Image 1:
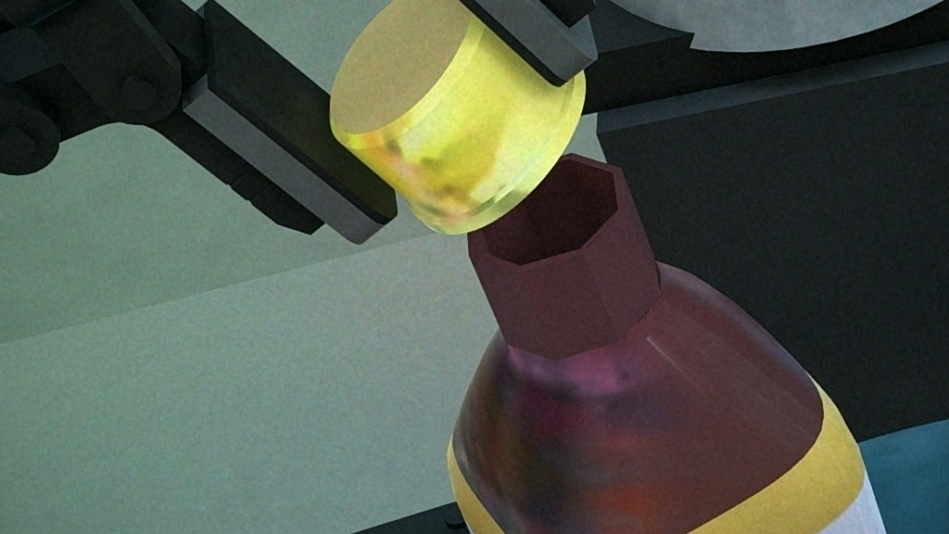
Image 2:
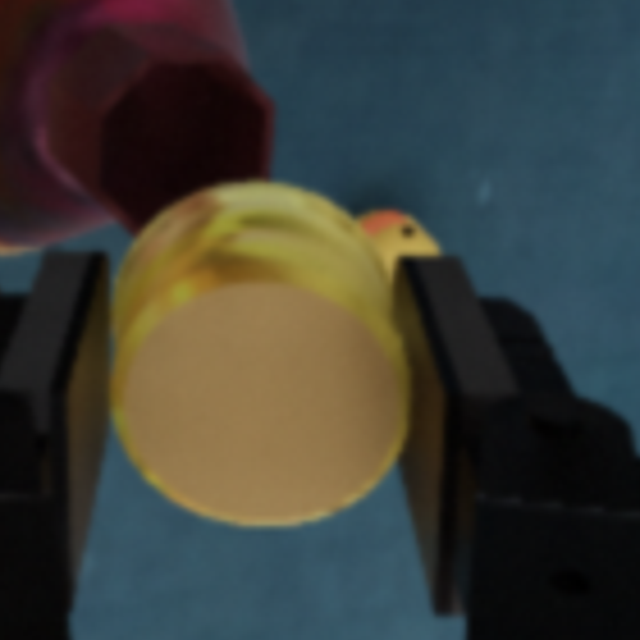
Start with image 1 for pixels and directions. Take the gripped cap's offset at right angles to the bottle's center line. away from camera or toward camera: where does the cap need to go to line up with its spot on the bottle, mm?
away from camera, 12.7 mm

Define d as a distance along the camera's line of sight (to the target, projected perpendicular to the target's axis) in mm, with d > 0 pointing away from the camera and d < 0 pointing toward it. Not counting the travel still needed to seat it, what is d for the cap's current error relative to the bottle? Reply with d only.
-12.7

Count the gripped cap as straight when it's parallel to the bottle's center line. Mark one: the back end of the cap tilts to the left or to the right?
left

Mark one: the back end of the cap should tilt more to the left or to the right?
right
